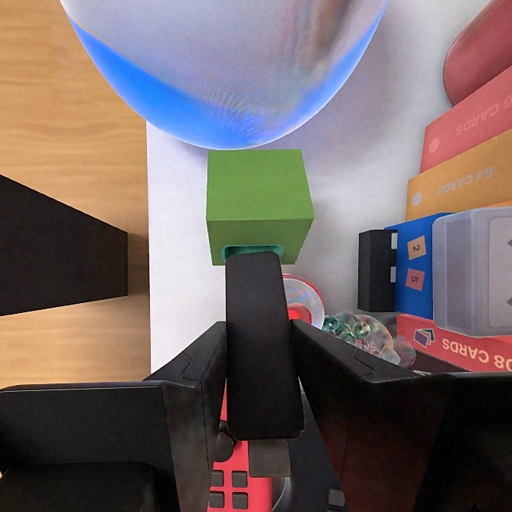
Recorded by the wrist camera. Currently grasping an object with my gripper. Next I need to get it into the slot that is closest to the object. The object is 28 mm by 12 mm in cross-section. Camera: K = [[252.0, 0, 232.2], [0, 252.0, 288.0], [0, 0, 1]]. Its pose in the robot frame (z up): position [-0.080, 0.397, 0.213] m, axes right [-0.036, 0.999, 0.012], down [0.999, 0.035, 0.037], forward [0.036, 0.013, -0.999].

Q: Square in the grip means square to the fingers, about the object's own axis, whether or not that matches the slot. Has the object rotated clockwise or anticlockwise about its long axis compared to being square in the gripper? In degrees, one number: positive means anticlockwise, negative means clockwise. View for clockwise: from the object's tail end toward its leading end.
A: 7
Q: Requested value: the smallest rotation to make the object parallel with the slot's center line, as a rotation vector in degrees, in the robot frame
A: [0, 7, 0]
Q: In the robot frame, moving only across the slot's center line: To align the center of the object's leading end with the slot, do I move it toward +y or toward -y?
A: +y
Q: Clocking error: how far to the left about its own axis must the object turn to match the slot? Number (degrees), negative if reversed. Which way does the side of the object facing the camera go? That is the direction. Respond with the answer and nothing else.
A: -8
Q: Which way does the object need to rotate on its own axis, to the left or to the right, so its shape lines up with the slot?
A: right
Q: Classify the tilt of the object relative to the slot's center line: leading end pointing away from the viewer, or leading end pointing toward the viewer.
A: away
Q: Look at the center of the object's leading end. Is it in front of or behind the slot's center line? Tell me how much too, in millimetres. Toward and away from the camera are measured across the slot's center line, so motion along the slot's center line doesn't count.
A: in front, 9 mm
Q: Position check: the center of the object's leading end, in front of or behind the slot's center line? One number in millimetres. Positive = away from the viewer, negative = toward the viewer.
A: -9
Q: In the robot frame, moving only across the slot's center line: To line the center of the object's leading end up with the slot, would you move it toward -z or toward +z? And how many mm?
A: -z, 8 mm
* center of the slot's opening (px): (252, 253)
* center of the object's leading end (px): (252, 257)
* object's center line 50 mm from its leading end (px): (259, 349)
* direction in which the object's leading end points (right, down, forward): [-0.02, -0.85, 0.53]
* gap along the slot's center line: 9 mm
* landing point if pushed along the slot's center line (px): (251, 244)
